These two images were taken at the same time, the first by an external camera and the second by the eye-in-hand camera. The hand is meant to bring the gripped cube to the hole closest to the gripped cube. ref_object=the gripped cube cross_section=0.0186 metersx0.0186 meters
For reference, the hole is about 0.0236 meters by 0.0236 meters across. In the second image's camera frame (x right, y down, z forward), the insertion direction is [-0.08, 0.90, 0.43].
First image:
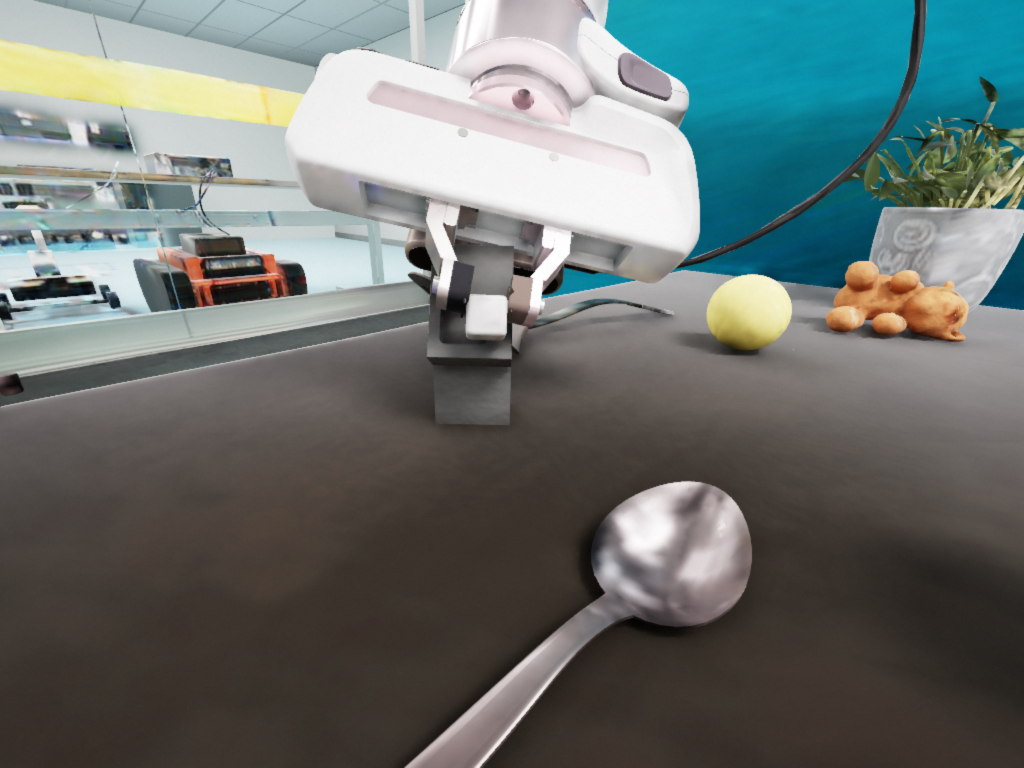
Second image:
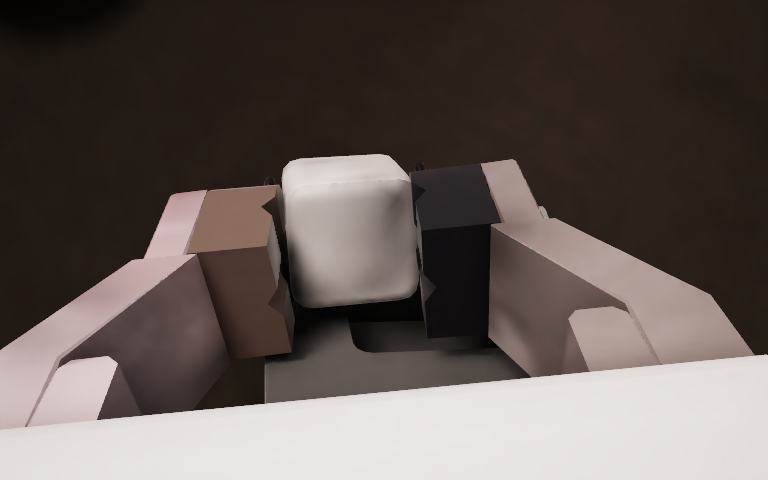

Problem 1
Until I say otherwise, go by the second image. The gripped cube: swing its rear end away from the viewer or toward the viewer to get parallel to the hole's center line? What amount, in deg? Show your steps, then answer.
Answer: Leading end at (350, 283)
10 mm back along its center line: (347, 222)
If it were straight, that would be at (354, 225)
The difference has a component of 2.7 px away from the viewer
At about 2.77 px/mm, that's 2.7 / 2.77 = 1.0 mm
Its rear end leans asin(1.0 / 10) = 6° that way, so its leading end points toward the viewer
Answer: Toward, 6°
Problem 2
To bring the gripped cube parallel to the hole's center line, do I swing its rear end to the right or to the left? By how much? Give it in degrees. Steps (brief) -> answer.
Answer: Leading end at (350, 283)
10 mm back along its center line: (347, 222)
If it were straight, that would be at (354, 225)
The difference has a component of 6.8 px to the left
At about 6.66 px/mm, that's 6.8 / 6.66 = 1.0 mm
Its rear end leans asin(1.0 / 10) = 6° that way, so its leading end points to the right
Answer: Right, 6°
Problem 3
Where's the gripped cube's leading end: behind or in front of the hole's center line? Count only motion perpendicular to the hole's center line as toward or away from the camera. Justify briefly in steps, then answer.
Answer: The second image: leading end at (350, 283), hole at (418, 306)
The first image: leading end at (485, 321), hole at (463, 320)
Let g be the gap along the axis, d the offset away from the second image's camera, and s the offset to the right in the second image
s ≈ -11.1 mm
In the second image it looks 2.3 mm out along the axis: 0.86 g + 0.52 d + 0.03 s = 2.3
In the first image it looks -3.5 mm out along the axis: 0.31 g - 0.81 d + 0.5 s = -3.5
Solving: g = 3.7 mm, d = -1.1 mm
Answer: In front
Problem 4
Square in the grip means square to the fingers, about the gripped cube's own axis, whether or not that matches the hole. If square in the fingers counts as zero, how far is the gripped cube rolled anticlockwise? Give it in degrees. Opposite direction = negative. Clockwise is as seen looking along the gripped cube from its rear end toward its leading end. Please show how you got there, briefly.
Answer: Across its leading end, its midline runs from (292, 288) to (406, 278)
Square in the fingers, that would run from (292, 285) to (407, 281)
So it's rolled about 8° anticlockwise
Answer: 8
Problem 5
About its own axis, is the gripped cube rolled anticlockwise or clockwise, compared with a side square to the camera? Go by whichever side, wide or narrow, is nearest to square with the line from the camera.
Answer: Anticlockwise
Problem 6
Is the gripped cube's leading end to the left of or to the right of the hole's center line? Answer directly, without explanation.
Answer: Left
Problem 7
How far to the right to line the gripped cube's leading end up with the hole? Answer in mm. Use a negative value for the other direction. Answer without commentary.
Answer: 11.1
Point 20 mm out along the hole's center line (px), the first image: (459, 307)
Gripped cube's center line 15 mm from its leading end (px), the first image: (486, 315)
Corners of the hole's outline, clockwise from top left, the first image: (441, 297), (488, 298), (486, 344), (439, 343)
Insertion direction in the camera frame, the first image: [-0.01, 0.16, 0.99]
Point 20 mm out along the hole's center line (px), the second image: (432, 190)
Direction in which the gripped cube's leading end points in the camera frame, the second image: [0.02, 0.94, 0.34]
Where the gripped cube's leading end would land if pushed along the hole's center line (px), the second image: (349, 303)
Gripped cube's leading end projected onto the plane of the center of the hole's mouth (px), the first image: (486, 324)
